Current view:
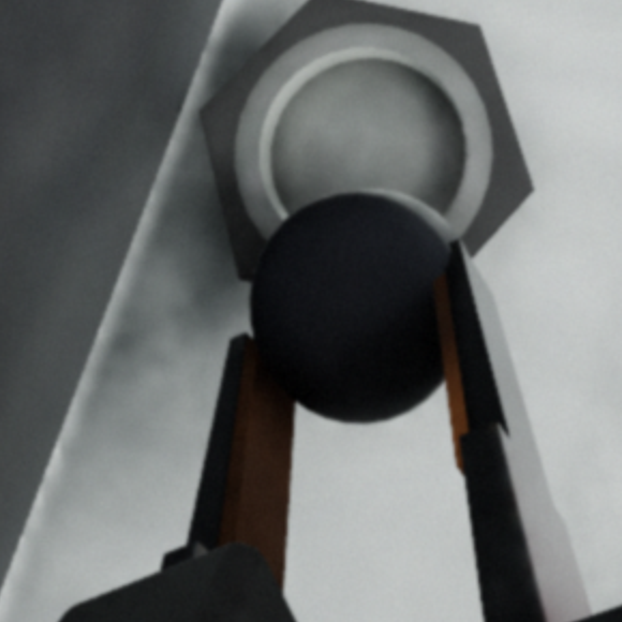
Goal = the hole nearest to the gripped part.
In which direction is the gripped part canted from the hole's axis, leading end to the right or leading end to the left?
Right
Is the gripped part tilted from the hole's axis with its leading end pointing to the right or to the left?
Right
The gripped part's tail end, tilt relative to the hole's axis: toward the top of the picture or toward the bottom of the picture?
Down
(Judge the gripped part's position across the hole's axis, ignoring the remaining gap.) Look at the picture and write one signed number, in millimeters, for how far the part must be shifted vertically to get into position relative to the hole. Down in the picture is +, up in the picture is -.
-32.6 mm
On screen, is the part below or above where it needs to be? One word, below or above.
below
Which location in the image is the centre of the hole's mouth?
(362, 149)
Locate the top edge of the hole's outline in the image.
(362, 47)
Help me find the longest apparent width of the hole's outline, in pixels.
211 px
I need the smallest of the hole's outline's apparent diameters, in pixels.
205 px
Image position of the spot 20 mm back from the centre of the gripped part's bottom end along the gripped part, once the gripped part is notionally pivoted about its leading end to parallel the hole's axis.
(364, 299)
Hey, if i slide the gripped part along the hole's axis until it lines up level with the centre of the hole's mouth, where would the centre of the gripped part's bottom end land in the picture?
(384, 291)
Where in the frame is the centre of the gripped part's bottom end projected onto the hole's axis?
(352, 140)
